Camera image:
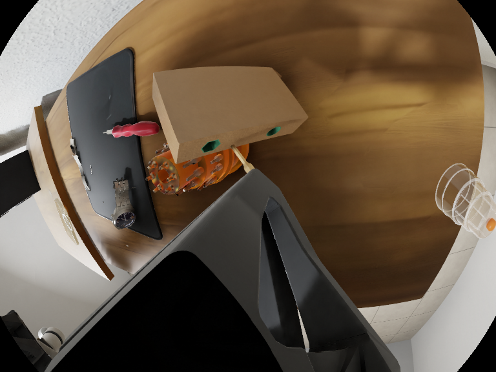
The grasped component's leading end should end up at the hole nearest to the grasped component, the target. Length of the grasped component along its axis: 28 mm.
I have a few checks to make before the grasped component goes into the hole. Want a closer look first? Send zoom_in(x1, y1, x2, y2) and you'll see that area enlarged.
zoom_in(180, 100, 280, 200)
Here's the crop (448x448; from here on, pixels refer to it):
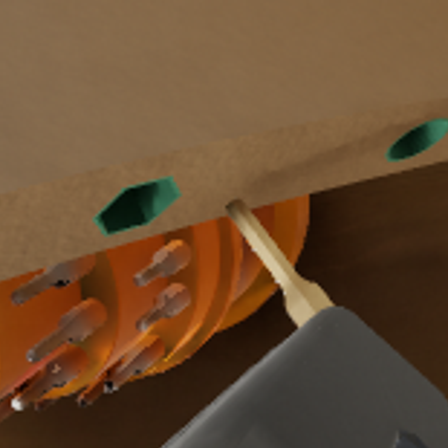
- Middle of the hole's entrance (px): (137, 206)
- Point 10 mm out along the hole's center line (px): (187, 310)
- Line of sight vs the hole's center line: 66°
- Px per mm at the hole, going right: 12.1
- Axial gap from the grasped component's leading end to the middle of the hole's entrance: 0.5 mm
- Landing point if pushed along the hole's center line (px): (227, 195)
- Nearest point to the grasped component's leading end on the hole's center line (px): (139, 212)

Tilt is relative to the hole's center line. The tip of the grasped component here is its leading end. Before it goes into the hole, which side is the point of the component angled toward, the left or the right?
It's angled toward the left.

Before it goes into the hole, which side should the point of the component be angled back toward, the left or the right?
It should be angled back toward the right.

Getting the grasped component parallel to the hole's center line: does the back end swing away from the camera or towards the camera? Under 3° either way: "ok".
Towards

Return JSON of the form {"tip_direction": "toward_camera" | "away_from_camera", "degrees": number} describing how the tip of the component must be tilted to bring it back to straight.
{"tip_direction": "away_from_camera", "degrees": 9}

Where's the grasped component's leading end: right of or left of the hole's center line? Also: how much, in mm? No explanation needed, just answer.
Right, 7.4 mm

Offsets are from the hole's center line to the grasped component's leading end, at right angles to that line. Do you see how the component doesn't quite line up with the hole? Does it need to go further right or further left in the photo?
It needs to go further left.

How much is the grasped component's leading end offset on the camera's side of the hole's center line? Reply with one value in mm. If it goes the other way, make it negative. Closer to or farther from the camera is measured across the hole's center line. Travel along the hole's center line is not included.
-6.7

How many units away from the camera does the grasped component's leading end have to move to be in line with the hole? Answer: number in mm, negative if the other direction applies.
-6.7
